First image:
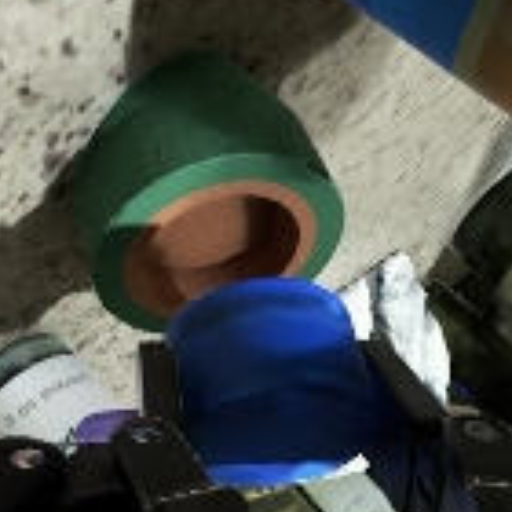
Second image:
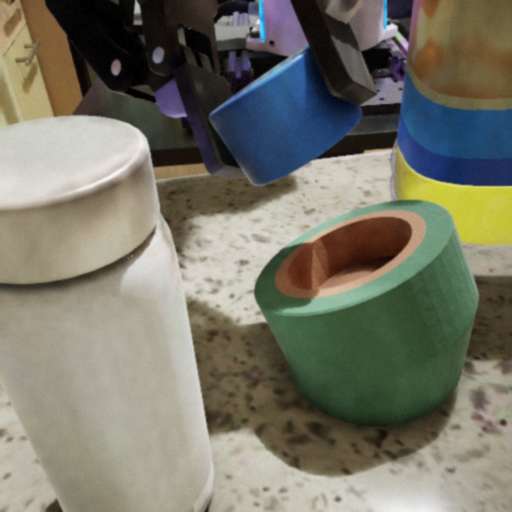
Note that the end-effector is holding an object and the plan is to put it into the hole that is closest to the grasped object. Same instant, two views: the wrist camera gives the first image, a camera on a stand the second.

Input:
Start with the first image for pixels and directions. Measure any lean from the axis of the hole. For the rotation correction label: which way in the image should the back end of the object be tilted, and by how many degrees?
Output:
Right, 8°

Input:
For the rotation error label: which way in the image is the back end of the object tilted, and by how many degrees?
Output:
Left, 8°

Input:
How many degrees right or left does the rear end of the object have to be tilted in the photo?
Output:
8° right.

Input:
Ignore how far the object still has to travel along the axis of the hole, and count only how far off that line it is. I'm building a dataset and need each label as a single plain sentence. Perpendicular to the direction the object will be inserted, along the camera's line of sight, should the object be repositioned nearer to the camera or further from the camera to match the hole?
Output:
It should be repositioned further from the camera.

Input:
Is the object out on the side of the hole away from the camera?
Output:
No

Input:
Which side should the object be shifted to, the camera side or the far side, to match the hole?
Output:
The far side, 10.9 mm.
